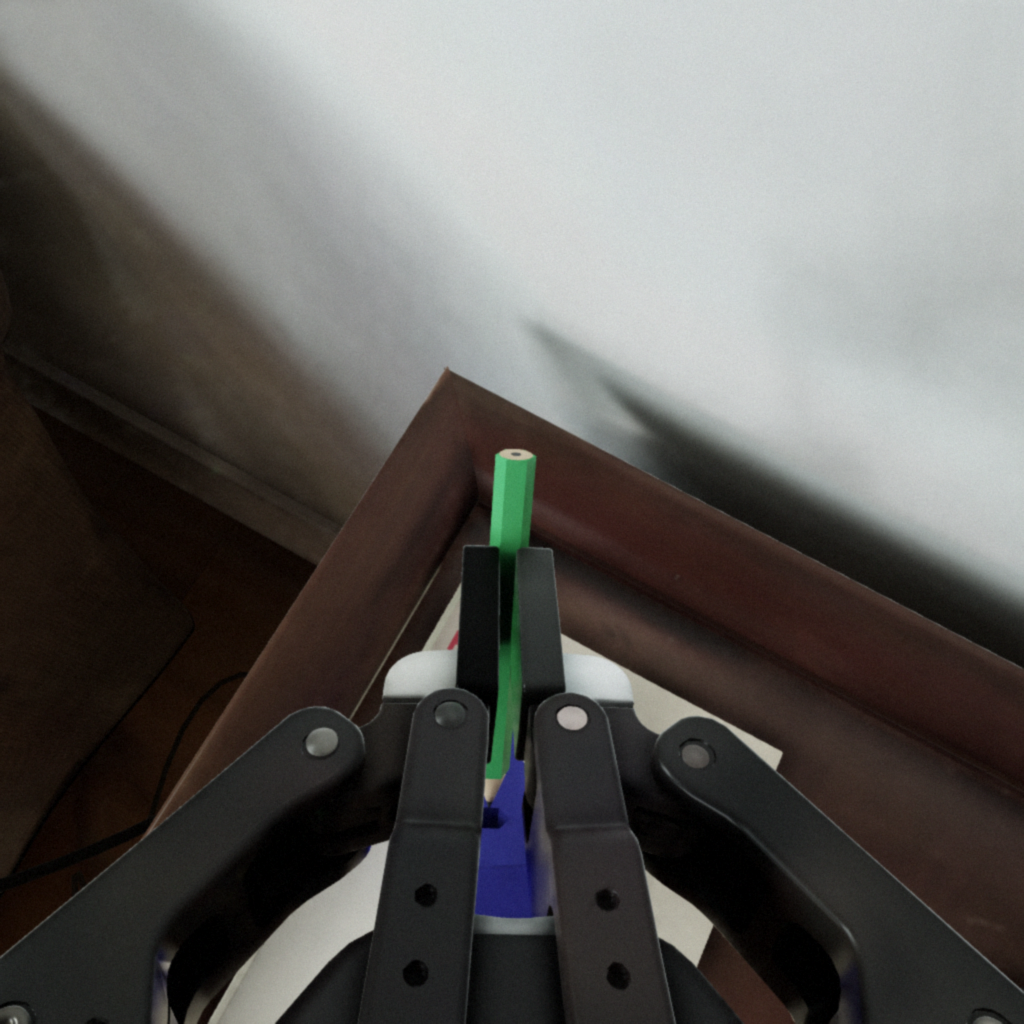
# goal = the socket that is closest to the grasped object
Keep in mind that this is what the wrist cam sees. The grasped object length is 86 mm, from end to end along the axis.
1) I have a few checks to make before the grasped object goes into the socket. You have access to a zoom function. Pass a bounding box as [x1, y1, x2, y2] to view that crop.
[400, 690, 580, 870]
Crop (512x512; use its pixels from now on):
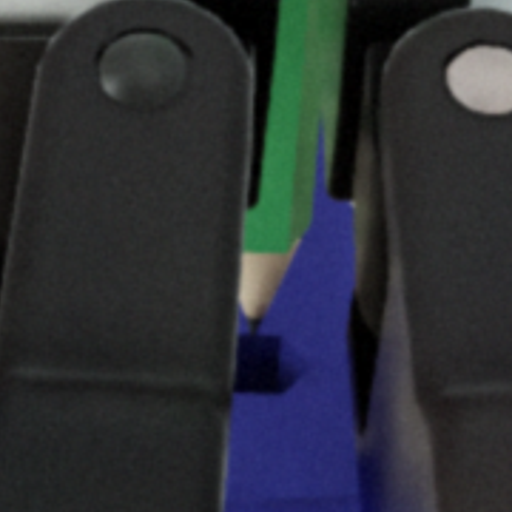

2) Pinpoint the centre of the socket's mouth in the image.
[255, 363]

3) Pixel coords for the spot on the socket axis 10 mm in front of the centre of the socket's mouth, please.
[263, 254]

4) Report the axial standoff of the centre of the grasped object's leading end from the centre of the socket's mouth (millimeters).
2.5 mm

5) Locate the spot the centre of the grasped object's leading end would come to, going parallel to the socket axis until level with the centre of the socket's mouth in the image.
[251, 361]

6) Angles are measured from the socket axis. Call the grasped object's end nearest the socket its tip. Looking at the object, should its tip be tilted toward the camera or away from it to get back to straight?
toward

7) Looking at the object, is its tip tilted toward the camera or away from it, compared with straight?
away

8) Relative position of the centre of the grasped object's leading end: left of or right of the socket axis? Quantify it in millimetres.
Left, 0.3 mm

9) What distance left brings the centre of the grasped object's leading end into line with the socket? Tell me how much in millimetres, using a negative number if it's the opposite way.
-0.3

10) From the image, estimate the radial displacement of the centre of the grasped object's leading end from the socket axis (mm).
0.4 mm
